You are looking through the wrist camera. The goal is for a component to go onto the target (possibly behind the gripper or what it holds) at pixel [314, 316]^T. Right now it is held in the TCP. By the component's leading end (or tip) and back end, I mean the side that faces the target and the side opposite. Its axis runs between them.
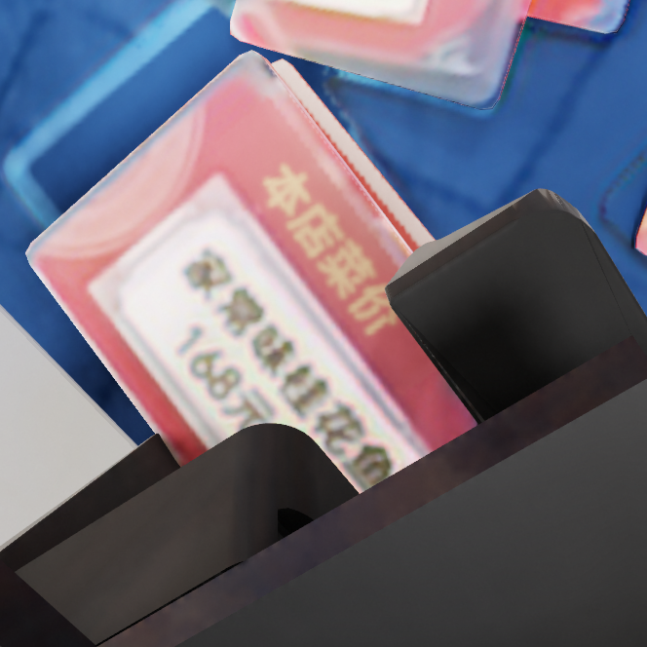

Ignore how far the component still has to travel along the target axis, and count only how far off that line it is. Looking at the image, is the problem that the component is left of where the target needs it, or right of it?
It's left of it.
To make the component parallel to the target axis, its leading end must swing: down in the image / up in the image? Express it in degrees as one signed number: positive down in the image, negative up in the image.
1
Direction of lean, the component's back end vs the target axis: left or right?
Left
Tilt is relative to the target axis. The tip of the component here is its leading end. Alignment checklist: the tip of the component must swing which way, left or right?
left
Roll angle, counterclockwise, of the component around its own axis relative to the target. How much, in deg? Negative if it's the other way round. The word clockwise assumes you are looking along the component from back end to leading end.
-2
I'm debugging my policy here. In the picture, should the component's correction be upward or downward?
Upward
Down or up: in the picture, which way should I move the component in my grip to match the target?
up
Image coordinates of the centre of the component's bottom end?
(289, 354)
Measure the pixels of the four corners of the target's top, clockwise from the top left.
(73, 238), (282, 50), (566, 397), (345, 565)
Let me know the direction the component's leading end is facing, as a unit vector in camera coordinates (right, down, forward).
[0.24, -0.15, 0.96]
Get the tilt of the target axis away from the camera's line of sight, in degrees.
9°
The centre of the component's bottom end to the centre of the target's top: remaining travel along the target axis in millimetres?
Unclear from nearly end-on: roughly 16 to 38 mm. A side view would settle it.
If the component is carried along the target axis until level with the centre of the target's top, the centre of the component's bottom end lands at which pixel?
(310, 333)
